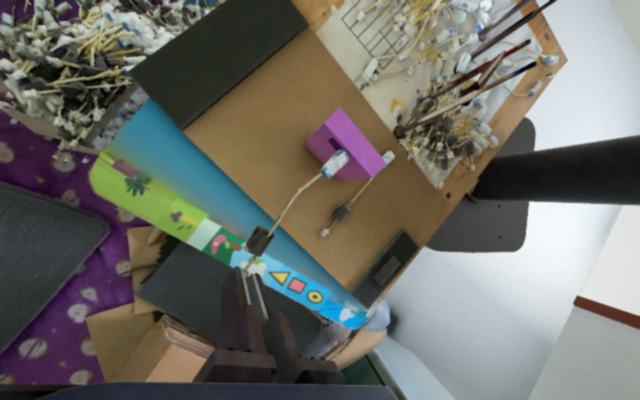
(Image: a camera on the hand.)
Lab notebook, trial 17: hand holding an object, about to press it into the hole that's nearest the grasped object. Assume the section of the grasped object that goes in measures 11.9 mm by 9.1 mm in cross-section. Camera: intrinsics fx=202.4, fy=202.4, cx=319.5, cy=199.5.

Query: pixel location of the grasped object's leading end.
[344, 154]
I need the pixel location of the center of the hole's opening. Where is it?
[336, 145]
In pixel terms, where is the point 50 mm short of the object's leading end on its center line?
[308, 193]
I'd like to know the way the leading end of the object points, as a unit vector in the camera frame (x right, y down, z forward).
[0.66, -0.74, 0.16]
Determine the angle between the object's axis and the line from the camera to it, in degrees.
67°
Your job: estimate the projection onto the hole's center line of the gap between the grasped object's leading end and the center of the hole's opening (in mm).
2 mm
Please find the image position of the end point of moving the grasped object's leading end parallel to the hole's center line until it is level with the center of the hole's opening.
[345, 152]
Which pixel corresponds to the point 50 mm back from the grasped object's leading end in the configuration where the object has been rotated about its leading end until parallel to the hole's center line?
[308, 193]
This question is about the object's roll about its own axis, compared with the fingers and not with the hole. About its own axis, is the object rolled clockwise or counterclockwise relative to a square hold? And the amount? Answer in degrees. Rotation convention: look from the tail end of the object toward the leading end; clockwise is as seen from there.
Hard to tell from this view: somewhere between 14° clockwise and 23° counterclockwise. A closer look or another angle would help.
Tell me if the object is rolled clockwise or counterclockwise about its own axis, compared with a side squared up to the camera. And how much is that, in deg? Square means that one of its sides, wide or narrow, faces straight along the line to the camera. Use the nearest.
Can't tell exactly from this view: probably between 46° clockwise and 9° clockwise. A closer look or another angle would help.
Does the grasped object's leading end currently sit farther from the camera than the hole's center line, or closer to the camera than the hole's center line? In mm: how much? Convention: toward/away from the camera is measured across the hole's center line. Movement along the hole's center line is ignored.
Unclear from this view: probably between 7 mm closer and 3 mm farther. I'd look again from closer, or from another side.
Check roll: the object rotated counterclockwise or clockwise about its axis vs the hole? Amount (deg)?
Hard to tell from this view: somewhere between 20° clockwise and 17° counterclockwise. I'd look again from closer, or from another side.
